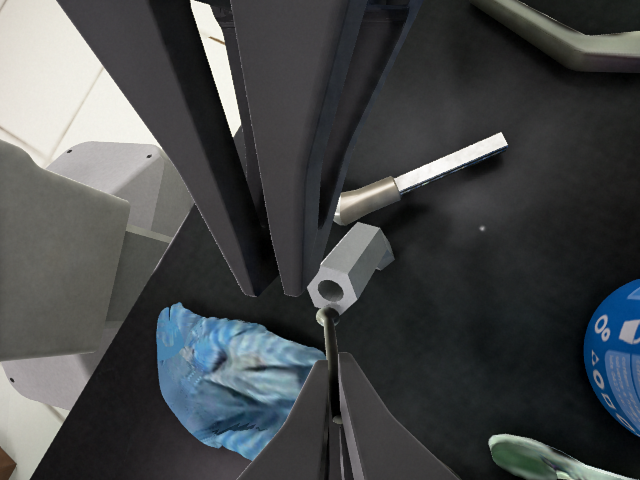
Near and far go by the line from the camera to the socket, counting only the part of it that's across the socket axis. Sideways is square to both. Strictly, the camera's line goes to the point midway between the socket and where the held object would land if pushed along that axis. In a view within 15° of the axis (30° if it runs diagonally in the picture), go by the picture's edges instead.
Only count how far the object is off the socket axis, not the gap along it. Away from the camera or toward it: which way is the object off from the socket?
away
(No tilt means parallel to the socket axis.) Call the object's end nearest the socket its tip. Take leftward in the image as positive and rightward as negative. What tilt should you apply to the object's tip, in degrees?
-16.9°
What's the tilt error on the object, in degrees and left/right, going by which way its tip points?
16.9° left
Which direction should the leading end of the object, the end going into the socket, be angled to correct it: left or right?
right
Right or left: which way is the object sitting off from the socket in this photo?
right
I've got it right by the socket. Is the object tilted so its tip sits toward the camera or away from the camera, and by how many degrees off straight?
Tip away from the camera, 13.8°
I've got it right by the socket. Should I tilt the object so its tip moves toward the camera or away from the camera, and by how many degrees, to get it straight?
Tip toward the camera, 13.8°
